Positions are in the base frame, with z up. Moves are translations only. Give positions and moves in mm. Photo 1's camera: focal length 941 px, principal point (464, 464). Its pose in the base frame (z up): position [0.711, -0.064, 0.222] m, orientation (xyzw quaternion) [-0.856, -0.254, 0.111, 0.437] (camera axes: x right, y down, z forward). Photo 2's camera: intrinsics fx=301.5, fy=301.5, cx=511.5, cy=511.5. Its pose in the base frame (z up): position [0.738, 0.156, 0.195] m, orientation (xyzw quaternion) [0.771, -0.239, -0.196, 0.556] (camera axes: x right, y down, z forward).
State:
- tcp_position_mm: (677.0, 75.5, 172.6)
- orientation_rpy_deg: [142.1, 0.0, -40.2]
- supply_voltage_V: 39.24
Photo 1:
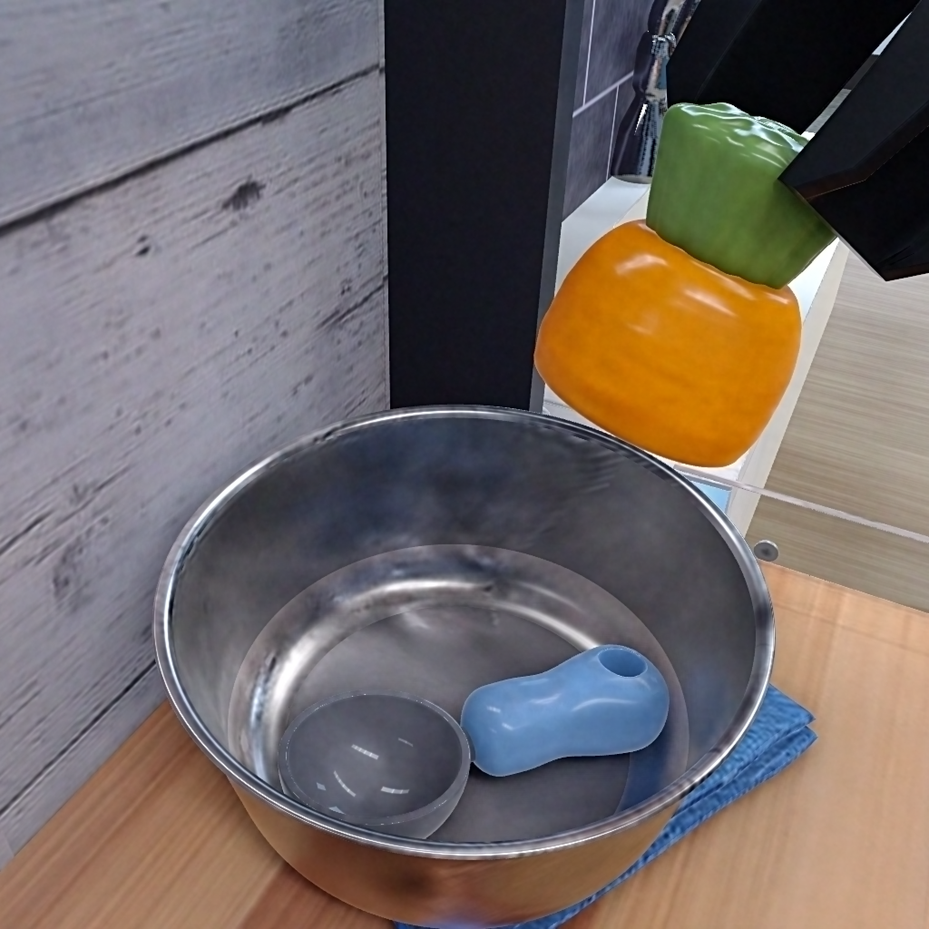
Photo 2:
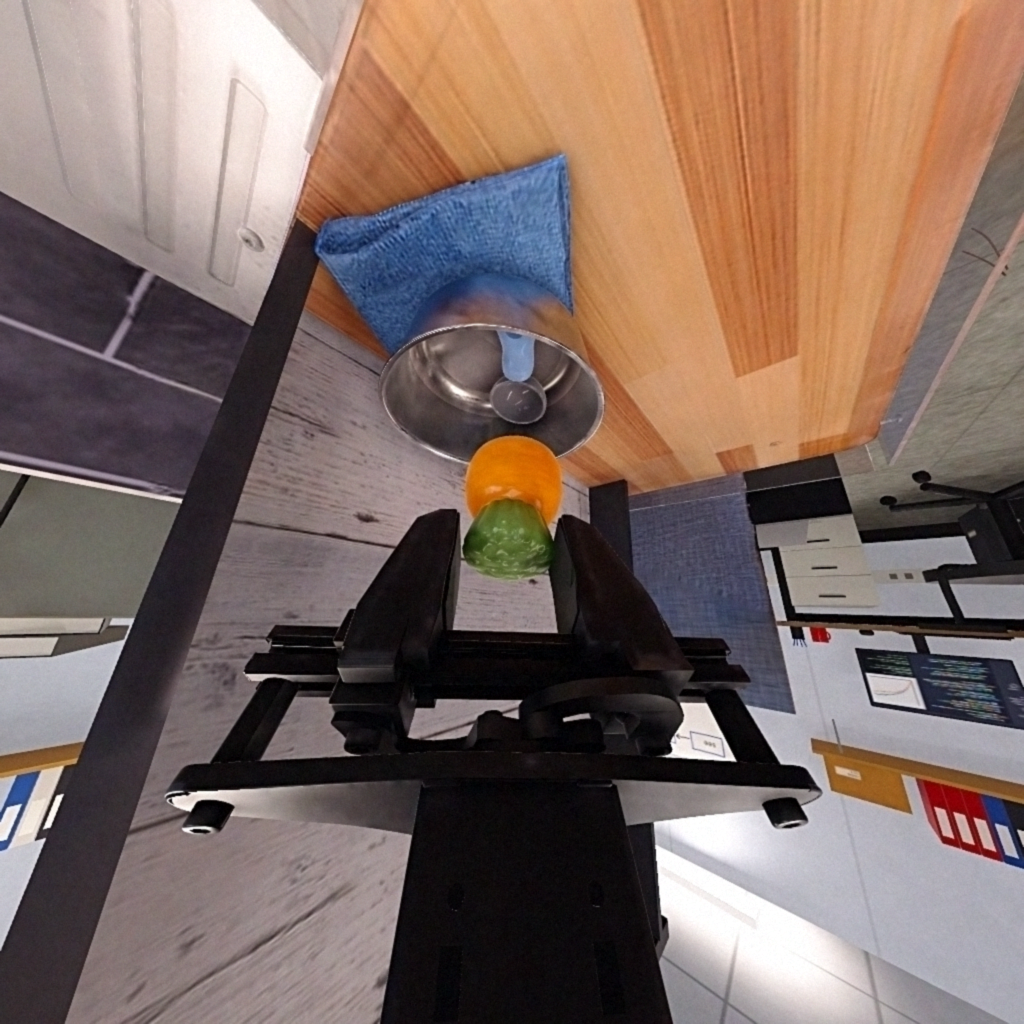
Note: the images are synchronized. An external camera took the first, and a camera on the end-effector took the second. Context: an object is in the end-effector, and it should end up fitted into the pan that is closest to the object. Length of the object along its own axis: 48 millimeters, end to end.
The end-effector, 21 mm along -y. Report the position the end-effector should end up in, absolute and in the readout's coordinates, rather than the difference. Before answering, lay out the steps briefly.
Now at (677.0, 75.5, 172.6)
Move by (0.0, -21.0, 0.0)
x: 677.0 + 0.0 = 677.0
y: 75.5 - 21.0 = 54.5
z: 172.6 + 0.0 = 172.6
So: (677.0, 54.5, 172.6)
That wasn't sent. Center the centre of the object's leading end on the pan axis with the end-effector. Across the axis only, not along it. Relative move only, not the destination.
(-22.8, -11.3, 0.0)
